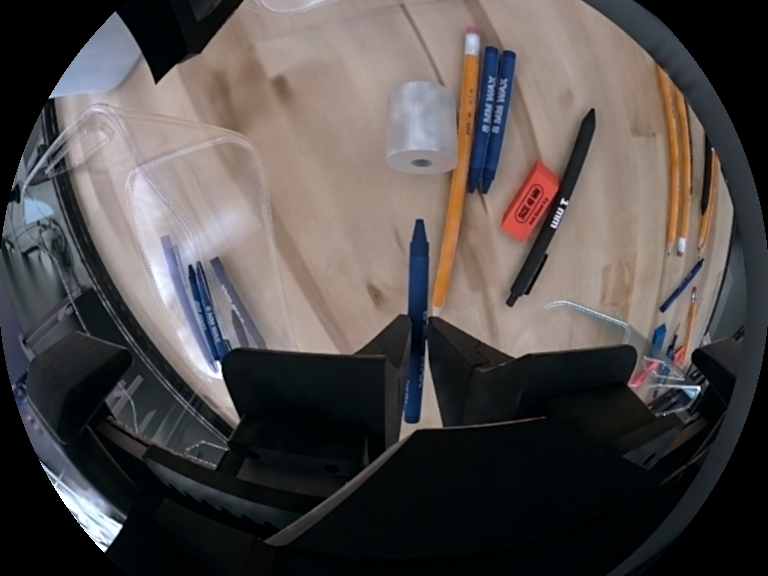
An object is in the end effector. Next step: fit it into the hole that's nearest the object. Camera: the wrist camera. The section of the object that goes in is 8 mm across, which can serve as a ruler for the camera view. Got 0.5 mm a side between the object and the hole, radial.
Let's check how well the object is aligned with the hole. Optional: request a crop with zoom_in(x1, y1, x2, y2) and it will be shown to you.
zoom_in(330, 140, 520, 330)
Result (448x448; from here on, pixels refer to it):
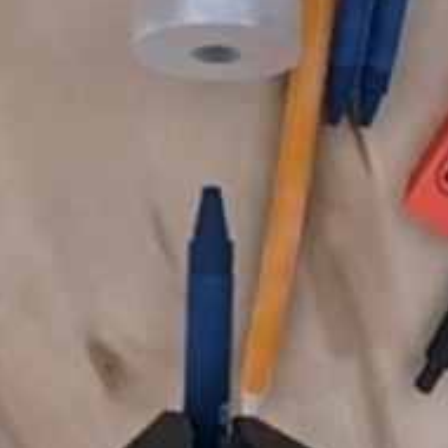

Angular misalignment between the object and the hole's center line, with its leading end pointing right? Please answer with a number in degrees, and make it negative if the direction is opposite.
-1

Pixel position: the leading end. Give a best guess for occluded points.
(211, 186)

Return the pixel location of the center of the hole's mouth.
(216, 54)

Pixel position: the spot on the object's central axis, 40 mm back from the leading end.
(205, 423)

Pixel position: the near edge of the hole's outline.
(216, 45)

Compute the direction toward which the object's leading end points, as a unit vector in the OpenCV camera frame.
[0.01, -0.99, -0.12]

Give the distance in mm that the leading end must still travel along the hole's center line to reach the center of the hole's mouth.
22.7 mm

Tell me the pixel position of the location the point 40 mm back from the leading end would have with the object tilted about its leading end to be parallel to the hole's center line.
(201, 423)

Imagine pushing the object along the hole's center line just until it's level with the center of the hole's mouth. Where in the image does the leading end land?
(213, 58)
